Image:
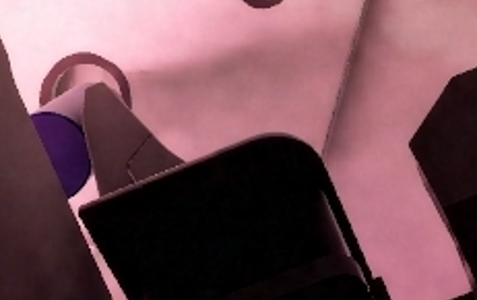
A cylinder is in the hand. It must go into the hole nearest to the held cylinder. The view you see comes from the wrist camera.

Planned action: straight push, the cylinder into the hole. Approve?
No. Shift the cylinder 4.3 mm left and 1.9 mm up in the image. Then guide it straight in.

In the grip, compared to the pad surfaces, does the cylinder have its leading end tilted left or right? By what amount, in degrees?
1 degree right

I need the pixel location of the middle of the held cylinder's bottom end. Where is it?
(93, 118)

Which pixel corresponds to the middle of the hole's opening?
(85, 100)

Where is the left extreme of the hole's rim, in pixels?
(49, 99)

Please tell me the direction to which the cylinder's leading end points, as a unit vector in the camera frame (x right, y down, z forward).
[0.12, 0.00, 0.99]

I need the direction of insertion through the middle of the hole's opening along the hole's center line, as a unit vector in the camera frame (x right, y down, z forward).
[0.10, 0.00, 0.99]

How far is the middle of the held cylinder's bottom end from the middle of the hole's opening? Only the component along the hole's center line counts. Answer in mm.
Unclear from nearly end-on: roughly 0 to 26 mm. A side view would settle it.

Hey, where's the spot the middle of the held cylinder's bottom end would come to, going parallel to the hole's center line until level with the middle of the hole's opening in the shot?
(103, 108)

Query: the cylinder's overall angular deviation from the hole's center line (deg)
1
